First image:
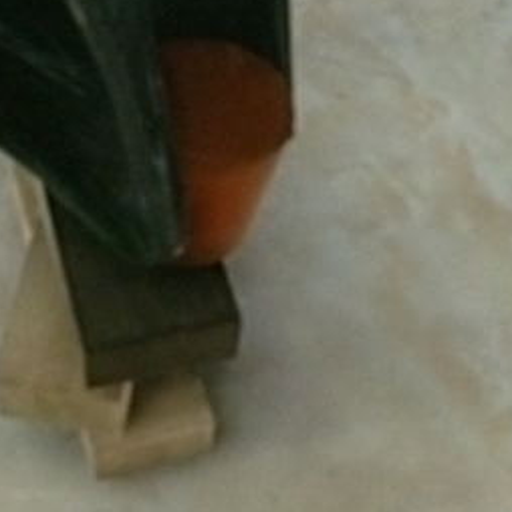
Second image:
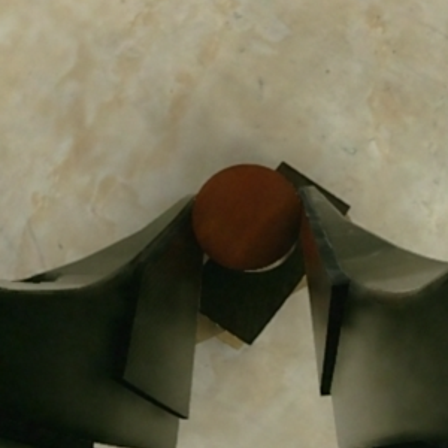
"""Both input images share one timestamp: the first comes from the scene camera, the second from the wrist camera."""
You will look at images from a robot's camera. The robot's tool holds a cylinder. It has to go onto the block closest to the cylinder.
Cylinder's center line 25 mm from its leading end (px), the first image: (207, 113)
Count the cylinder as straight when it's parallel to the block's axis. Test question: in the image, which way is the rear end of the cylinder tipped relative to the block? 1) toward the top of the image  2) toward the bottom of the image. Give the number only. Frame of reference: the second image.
1
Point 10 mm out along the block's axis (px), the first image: (126, 172)
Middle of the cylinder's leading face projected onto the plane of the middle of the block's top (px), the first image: (177, 216)
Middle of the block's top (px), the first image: (125, 205)
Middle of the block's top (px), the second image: (267, 254)
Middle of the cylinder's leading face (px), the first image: (178, 203)
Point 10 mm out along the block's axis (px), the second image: (270, 255)
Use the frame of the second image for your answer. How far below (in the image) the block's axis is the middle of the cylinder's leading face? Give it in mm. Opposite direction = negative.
-9
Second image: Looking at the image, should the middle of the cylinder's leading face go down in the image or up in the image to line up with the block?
Down
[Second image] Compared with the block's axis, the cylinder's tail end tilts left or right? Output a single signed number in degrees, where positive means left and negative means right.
7.2
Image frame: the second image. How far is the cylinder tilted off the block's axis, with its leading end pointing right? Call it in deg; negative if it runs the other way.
7.2
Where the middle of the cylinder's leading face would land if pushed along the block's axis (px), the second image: (254, 228)
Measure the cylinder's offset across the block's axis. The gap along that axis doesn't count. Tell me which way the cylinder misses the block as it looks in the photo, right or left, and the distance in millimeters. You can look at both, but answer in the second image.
Left, 5 millimeters
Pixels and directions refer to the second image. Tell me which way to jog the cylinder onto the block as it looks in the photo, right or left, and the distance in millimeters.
Right, 5 millimeters
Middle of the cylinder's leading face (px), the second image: (254, 227)
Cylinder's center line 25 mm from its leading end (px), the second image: (247, 218)
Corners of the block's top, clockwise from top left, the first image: (22, 104), (165, 80), (245, 320), (82, 354)
